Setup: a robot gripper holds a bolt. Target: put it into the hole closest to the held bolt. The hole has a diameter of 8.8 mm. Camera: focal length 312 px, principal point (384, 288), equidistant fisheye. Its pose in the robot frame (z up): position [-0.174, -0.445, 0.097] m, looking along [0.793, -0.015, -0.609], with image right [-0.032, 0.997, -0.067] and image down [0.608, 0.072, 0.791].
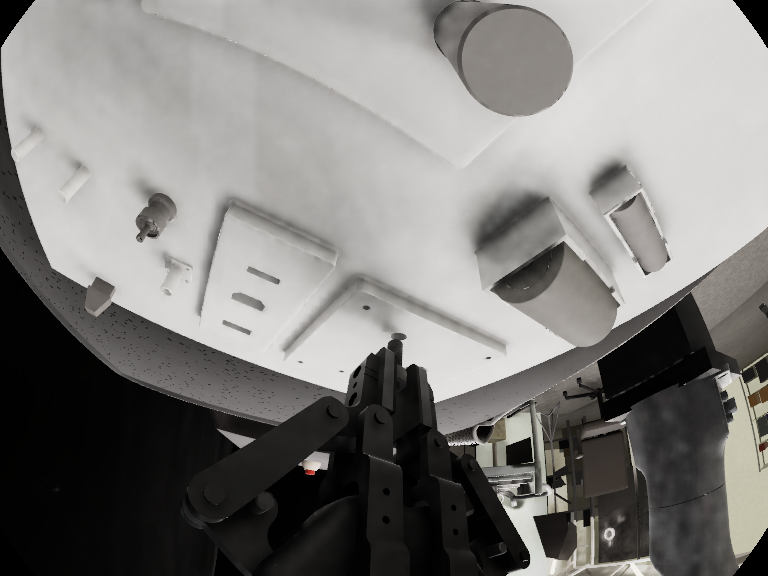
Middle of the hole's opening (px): (398, 336)
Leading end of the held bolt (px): (395, 344)
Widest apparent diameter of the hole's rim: 16 px
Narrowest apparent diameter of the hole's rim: 8 px
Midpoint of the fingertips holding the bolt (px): (392, 379)
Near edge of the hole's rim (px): (398, 332)
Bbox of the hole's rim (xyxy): [390, 332, 406, 340]
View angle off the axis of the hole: 61°
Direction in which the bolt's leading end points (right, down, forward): [0.07, -0.54, 0.84]
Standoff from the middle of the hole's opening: 6.1 mm
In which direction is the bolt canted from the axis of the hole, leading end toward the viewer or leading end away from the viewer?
Away
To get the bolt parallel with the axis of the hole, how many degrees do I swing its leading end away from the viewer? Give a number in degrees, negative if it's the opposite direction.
-20
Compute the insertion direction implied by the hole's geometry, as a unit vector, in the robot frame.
[0.00, 0.00, -1.00]
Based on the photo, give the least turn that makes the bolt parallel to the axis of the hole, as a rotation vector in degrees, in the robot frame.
[-1, 20, 0]
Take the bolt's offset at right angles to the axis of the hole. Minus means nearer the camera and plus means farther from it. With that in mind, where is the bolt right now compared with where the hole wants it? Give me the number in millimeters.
-2.7 mm
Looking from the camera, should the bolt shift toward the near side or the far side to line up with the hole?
Far side
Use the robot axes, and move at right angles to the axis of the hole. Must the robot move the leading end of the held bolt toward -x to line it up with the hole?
No
